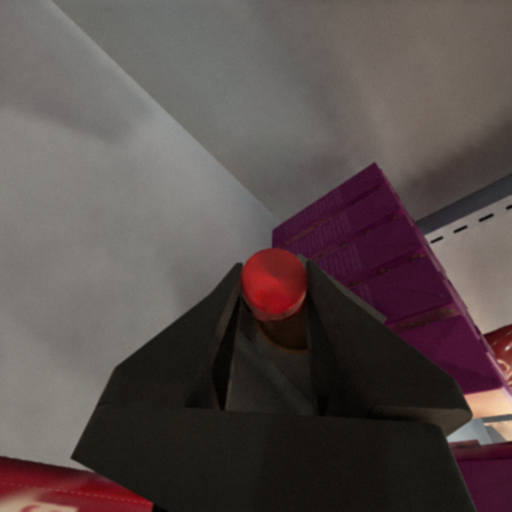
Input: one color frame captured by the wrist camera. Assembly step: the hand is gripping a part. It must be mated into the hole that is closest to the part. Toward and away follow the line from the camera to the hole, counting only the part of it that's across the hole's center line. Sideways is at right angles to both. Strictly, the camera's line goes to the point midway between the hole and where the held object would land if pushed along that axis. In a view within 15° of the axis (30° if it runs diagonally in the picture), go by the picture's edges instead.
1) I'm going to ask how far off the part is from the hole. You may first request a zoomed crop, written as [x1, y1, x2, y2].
[140, 200, 360, 420]
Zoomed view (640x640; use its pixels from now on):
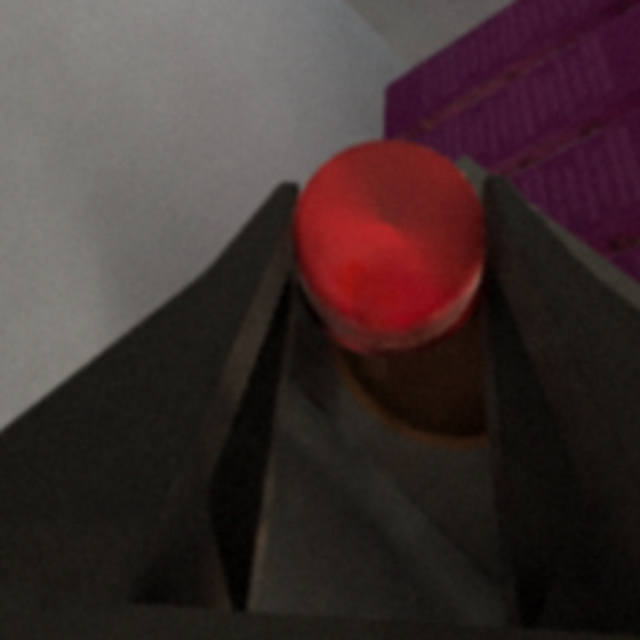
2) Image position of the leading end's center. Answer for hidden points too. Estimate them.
(388, 263)
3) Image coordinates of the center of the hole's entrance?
(439, 339)
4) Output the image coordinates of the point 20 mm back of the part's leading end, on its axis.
(389, 229)
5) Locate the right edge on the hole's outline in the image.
(535, 384)
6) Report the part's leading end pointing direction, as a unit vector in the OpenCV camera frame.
[0.05, 0.37, 0.93]
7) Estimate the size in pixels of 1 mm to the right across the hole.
5.4
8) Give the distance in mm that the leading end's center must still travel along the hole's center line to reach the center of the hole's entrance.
17.2 mm
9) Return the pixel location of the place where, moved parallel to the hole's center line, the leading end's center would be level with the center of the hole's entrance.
(367, 318)
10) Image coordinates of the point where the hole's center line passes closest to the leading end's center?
(466, 285)
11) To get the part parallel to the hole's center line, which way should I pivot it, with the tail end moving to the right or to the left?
Right
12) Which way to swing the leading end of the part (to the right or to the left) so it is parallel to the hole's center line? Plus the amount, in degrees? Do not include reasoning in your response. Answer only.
Left, 3 degrees
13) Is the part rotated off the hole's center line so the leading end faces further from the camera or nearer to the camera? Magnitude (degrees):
Further, 27 degrees
